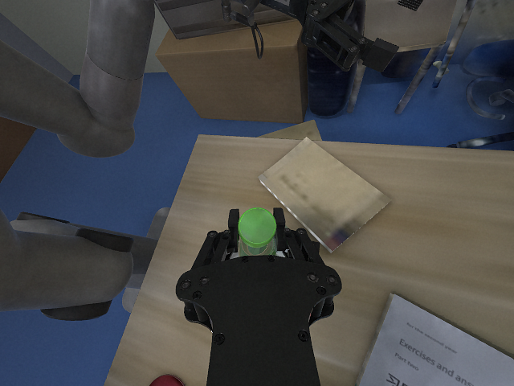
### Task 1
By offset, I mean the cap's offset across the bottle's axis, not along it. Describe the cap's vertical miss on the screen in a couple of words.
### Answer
Too far up
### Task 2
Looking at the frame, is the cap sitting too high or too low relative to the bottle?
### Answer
Too high
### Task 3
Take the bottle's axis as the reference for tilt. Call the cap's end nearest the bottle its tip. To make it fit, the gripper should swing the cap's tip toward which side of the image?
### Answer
Right
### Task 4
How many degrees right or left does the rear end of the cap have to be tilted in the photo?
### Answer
14.6° left.
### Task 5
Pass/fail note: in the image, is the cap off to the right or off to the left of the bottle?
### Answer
Off to the right
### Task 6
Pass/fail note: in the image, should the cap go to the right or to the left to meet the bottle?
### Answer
To the left
